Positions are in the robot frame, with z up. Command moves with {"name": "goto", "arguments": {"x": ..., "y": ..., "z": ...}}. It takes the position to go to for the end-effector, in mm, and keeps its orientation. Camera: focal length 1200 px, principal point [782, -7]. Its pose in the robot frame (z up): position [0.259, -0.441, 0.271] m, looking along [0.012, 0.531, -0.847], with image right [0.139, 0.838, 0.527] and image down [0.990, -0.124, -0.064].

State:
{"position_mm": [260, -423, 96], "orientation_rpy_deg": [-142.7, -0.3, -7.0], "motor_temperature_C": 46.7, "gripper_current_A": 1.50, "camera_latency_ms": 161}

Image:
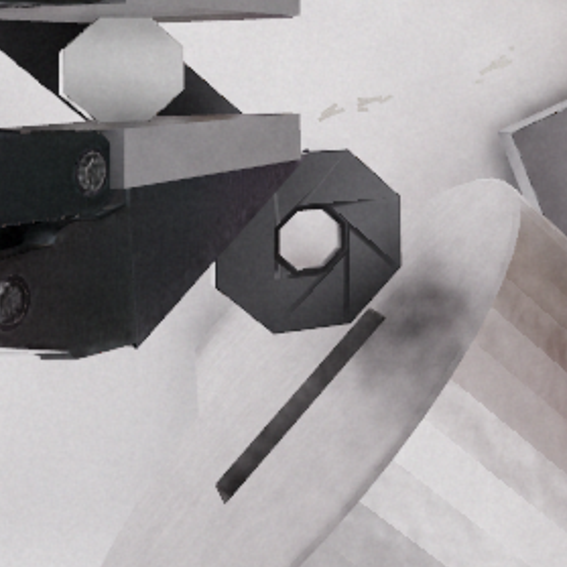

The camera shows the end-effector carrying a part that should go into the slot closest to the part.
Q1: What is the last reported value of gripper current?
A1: 1.50 A

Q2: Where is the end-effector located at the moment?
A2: [260, -423, 96]
